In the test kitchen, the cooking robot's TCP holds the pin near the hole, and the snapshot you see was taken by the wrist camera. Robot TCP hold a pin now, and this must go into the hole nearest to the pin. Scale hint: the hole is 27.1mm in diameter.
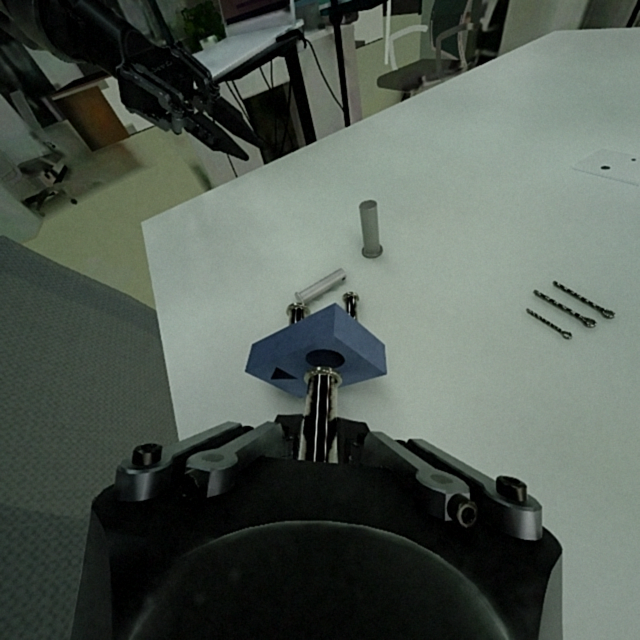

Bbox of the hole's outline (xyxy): [305, 349, 344, 369]
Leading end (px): (323, 375)
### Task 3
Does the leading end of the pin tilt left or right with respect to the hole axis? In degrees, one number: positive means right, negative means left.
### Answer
0
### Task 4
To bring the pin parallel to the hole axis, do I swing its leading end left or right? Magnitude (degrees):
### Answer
0°
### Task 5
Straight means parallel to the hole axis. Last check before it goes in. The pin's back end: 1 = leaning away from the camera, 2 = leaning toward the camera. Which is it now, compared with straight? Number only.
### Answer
2
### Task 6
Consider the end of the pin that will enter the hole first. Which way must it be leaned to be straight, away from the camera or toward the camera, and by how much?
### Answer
Toward the camera, 5°
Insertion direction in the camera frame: [0.08, -0.79, 0.61]
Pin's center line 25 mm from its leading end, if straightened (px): (320, 412)
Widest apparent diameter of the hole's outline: 39 px
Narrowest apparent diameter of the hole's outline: 20 px
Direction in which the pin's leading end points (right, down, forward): [0.07, -0.74, 0.67]
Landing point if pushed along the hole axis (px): (324, 364)
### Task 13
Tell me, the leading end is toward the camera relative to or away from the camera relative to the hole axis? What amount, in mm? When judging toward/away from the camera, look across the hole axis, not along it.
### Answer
6 mm away
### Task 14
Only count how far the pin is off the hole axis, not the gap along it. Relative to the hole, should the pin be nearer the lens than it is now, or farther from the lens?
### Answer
Nearer
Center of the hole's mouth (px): (324, 359)
